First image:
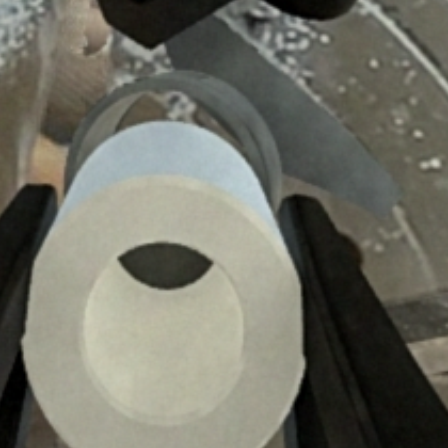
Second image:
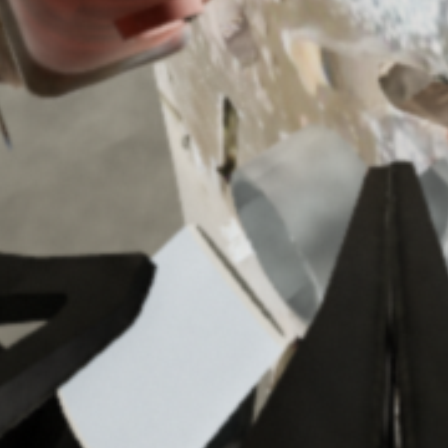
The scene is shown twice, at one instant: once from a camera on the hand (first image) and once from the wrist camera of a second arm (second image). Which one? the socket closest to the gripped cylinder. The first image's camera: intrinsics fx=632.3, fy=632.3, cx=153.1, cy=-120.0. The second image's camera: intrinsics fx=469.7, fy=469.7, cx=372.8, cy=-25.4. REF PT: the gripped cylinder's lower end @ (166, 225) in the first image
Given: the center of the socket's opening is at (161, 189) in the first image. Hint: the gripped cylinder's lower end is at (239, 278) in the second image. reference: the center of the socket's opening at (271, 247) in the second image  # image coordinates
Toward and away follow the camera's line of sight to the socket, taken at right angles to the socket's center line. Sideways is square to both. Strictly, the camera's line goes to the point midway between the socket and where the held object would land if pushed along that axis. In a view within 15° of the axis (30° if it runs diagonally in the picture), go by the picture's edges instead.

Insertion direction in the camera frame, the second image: [0.73, -0.31, 0.61]

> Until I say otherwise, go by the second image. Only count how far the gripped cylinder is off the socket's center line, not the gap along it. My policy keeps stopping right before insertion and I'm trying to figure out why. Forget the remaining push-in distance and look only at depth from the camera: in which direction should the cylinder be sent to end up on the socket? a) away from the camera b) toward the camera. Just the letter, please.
b

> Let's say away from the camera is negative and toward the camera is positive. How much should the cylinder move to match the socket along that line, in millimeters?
+5 mm
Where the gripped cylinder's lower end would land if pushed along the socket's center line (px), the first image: (177, 212)
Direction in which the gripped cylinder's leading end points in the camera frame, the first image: [0.03, 0.15, 0.99]
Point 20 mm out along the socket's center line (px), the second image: (189, 310)
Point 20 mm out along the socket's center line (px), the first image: (126, 219)
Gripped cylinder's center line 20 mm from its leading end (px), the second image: (162, 360)

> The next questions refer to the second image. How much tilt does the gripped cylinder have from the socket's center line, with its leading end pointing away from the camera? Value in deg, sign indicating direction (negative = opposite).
-11
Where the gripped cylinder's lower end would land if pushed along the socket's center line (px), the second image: (270, 254)
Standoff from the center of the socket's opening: 8 mm
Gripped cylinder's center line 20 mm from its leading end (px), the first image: (164, 281)
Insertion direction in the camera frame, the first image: [0.28, 0.23, 0.93]

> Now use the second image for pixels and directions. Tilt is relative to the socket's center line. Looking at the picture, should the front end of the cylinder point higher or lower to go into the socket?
lower

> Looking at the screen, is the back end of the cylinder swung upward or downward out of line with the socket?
downward
